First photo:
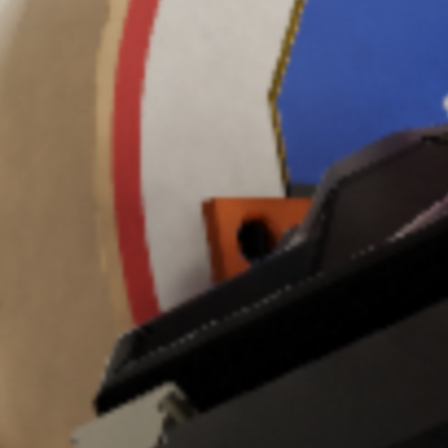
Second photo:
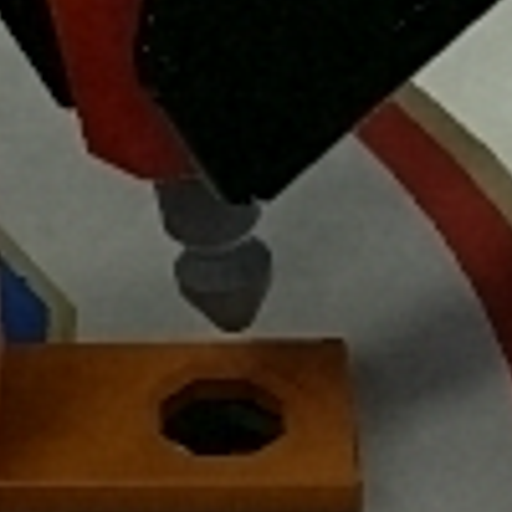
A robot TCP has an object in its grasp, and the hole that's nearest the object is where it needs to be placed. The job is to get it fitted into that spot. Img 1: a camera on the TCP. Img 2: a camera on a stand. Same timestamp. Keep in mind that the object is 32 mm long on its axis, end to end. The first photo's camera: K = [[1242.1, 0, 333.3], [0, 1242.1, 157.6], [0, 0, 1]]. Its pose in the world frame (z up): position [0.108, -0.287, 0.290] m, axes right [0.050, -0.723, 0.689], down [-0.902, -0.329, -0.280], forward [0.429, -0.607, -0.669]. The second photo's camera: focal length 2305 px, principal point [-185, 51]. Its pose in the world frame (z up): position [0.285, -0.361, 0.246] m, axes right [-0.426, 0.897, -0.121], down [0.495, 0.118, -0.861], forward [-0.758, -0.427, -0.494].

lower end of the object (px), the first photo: [277, 252]
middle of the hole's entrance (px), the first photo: [260, 242]
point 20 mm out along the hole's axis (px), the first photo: [353, 208]
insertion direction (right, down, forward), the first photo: [-0.69, 0.28, 0.67]
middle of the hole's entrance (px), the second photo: [221, 406]
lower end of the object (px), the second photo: [236, 323]
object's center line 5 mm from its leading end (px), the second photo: [221, 259]
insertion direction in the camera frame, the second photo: [0.12, 0.86, 0.49]
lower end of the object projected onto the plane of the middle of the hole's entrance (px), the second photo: [238, 380]
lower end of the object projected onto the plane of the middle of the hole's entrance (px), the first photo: [258, 259]
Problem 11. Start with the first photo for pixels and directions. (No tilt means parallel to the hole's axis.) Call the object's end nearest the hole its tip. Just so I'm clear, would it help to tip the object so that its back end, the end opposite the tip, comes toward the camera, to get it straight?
Yes
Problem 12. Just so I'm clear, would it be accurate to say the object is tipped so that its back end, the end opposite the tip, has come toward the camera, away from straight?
No
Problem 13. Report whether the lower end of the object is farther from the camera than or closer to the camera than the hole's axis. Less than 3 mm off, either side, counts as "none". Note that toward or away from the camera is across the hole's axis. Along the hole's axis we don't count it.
none
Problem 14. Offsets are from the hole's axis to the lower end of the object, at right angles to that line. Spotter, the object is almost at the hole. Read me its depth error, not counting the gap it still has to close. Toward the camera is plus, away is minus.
+1.6 mm
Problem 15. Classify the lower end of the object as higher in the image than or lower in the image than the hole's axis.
lower
